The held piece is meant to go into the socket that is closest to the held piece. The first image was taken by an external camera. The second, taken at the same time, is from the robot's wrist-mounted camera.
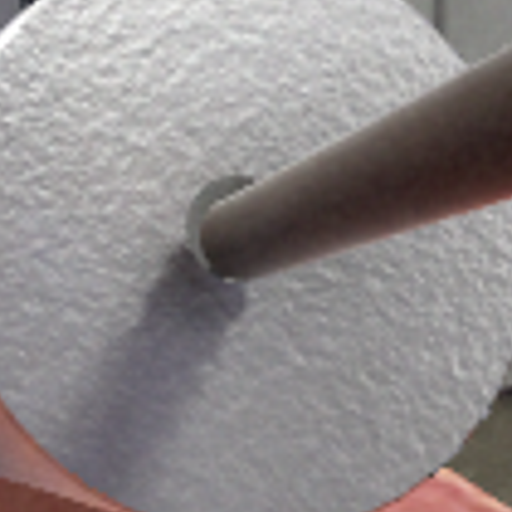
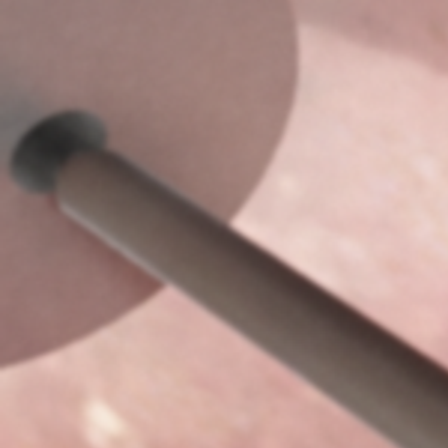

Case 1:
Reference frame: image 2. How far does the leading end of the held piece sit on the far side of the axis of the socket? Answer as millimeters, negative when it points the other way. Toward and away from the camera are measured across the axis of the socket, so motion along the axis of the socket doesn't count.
2
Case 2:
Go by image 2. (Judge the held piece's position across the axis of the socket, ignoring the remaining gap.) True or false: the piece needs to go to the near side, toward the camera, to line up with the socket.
True
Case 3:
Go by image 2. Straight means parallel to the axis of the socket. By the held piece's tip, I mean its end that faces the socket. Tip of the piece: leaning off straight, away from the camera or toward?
Away
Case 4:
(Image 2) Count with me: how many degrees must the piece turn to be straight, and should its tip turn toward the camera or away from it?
7 degrees, toward the camera.
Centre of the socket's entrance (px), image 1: (239, 228)
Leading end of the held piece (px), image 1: (231, 244)
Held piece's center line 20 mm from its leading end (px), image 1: (344, 195)
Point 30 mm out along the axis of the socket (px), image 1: (406, 195)
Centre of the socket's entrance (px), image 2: (59, 152)
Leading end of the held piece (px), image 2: (79, 171)
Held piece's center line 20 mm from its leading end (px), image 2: (251, 290)
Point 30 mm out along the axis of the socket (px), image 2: (344, 345)
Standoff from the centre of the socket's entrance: 1 mm
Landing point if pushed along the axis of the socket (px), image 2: (67, 163)
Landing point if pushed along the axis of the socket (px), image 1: (225, 245)
